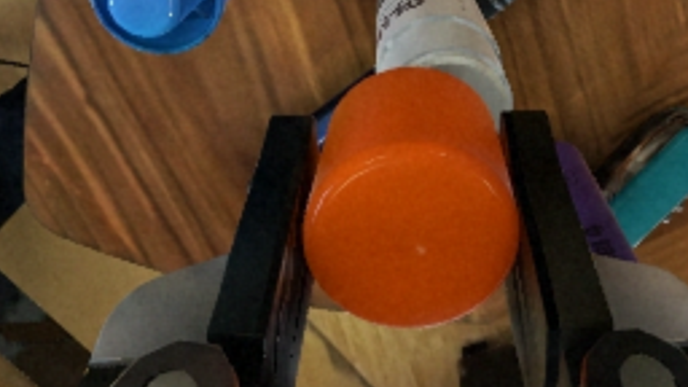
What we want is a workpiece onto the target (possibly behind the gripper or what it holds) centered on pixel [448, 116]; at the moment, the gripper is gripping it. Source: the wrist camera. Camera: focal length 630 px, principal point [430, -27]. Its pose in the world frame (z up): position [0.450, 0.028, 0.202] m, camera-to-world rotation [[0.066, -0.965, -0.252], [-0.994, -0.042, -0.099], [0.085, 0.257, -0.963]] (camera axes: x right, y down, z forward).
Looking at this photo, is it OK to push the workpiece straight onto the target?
Not yet. Move the workpiece 6.9 mm right and 2.6 mm away from the camera. Then push it straight on.
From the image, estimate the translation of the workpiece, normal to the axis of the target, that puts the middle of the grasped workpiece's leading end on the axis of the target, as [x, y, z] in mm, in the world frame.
[-1.0, -7.4, 0.0]
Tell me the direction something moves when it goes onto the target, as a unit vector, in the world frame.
[0.00, 0.00, -1.00]
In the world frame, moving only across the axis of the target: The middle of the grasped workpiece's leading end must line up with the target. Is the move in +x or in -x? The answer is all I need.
-x
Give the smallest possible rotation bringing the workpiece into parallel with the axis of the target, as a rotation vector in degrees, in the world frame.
[2, -1, 0]
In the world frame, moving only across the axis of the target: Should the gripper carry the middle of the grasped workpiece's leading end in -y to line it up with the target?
Yes
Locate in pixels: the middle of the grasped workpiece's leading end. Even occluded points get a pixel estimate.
[412, 143]
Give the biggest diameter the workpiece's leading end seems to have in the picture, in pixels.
170
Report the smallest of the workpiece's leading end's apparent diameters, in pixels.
151
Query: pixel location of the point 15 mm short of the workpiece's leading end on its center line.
[414, 196]
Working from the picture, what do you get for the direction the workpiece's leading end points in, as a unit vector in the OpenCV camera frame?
[-0.05, -0.23, 0.97]
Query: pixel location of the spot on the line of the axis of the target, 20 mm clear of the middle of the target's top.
[463, 179]
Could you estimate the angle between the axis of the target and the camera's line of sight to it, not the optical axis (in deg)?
28
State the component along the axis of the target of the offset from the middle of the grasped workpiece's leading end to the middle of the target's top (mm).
11.7
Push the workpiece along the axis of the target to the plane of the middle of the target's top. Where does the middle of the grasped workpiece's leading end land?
[408, 110]
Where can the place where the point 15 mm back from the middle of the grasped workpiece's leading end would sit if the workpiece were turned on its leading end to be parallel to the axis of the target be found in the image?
[418, 199]
